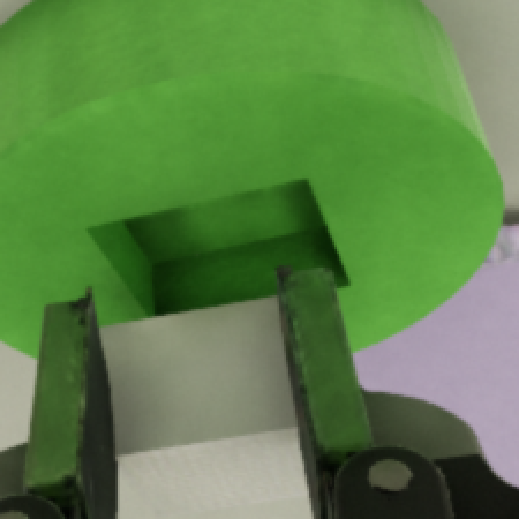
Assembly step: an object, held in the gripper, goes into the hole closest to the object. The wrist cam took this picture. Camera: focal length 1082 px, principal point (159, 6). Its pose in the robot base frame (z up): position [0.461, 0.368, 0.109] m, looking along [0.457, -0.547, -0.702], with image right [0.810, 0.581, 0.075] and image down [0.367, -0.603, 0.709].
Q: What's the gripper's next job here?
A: Twist the object 3° counterclockwise, as seen from its rear end. Move the object 4.3 mm right and 13.9 mm toward the camera. Then push it straight in.
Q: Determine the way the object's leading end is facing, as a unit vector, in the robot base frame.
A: [-0.01, 0.02, -1.00]
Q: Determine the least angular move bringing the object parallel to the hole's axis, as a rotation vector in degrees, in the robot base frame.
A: [-1, -1, 0]
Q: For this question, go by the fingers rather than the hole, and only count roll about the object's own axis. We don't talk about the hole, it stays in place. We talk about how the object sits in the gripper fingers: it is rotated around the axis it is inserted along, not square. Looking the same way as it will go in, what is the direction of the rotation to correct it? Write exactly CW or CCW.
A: CW
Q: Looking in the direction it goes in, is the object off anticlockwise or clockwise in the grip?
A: anticlockwise
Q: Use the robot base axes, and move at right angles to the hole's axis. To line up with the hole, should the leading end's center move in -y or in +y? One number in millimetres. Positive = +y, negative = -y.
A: 13.2
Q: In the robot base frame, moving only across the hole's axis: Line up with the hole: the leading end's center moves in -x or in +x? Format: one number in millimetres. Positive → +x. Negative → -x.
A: -6.0
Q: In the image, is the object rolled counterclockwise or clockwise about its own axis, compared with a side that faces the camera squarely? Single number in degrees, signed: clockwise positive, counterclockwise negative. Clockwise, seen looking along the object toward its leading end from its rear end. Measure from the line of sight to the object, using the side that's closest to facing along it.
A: -8
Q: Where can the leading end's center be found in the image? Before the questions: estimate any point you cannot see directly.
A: (209, 348)
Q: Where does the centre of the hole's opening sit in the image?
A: (225, 258)
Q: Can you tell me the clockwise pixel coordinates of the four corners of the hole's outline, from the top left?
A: (86, 228), (315, 176), (349, 285), (148, 328)
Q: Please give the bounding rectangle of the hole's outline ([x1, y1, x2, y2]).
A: [86, 176, 349, 328]
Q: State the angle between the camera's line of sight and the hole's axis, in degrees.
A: 59
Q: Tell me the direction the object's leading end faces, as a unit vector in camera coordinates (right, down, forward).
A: [-0.07, -0.72, 0.68]
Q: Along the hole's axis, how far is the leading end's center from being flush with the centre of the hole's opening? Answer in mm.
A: 8.0 mm
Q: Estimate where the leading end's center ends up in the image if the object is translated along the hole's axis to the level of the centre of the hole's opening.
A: (204, 304)
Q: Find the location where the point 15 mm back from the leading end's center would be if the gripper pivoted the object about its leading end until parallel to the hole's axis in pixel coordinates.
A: (220, 439)
